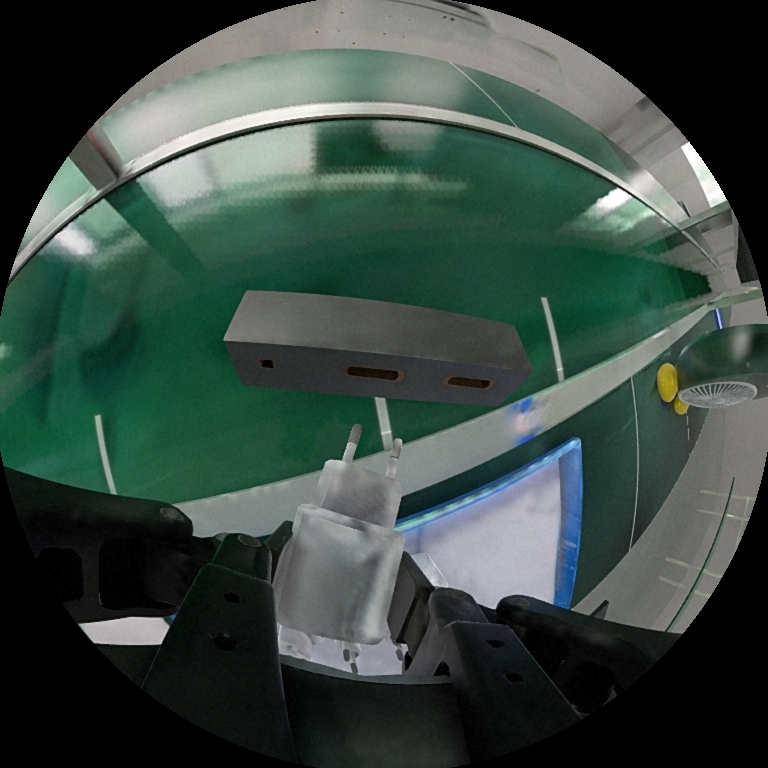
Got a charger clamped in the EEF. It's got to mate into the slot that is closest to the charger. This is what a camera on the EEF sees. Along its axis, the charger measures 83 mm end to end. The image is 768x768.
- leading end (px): (379, 431)
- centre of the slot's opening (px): (373, 373)
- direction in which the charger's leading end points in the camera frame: [0.24, -0.79, 0.56]
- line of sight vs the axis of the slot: 54.7°
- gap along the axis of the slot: 35 mm
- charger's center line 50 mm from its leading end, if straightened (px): (381, 553)
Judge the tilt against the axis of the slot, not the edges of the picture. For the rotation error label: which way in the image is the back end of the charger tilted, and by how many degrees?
Left, 15.1°
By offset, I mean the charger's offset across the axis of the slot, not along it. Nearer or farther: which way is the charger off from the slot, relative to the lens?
Nearer
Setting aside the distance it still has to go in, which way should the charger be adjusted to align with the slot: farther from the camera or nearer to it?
Farther
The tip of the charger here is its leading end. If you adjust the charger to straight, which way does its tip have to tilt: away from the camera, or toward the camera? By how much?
Toward the camera, 2.2 degrees
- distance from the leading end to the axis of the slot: 7 mm
